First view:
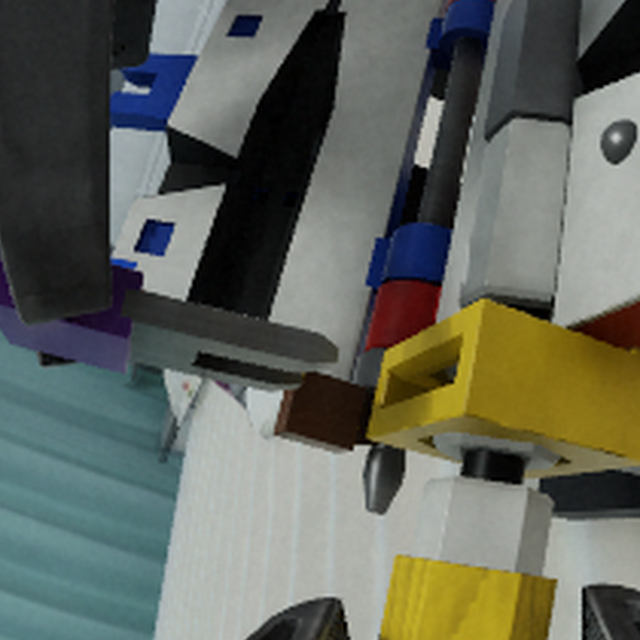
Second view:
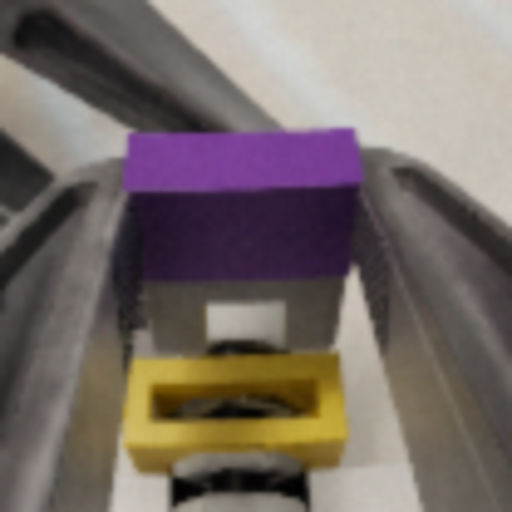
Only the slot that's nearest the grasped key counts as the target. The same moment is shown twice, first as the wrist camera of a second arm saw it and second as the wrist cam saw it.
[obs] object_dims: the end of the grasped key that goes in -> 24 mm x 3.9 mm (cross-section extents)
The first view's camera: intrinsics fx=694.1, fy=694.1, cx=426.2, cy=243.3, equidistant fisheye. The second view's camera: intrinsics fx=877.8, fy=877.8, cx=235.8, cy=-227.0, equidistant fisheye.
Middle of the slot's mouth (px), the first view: (417, 374)
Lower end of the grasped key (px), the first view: (315, 370)
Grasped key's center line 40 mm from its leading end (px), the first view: (21, 299)
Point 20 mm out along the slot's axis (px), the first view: (281, 330)
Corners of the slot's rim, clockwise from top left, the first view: (388, 369), (463, 333), (454, 381), (379, 408)
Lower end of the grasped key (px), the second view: (244, 349)
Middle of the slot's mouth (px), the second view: (234, 402)
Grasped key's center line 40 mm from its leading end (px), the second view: (243, 174)
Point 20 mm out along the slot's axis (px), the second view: (231, 355)
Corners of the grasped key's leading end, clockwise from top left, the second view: (161, 342), (326, 337), (328, 353), (160, 358)
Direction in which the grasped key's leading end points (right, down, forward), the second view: [0.01, 0.91, 0.42]
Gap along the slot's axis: 13.8 mm
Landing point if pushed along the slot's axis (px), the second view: (245, 381)
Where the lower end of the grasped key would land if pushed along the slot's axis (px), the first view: (407, 399)
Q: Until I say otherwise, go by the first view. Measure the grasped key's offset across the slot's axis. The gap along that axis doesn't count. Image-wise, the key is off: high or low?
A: Low
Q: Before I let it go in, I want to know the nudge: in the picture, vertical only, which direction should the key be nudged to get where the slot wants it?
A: Up
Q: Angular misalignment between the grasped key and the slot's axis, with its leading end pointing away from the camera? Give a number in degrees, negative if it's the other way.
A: 1
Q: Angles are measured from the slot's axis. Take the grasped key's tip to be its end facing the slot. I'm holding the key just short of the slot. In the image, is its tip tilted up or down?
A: Up
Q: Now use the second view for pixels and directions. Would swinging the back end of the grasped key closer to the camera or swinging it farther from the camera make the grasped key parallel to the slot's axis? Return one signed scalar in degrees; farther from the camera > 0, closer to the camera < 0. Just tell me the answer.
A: -6
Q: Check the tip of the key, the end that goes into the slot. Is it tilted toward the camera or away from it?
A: Toward the camera
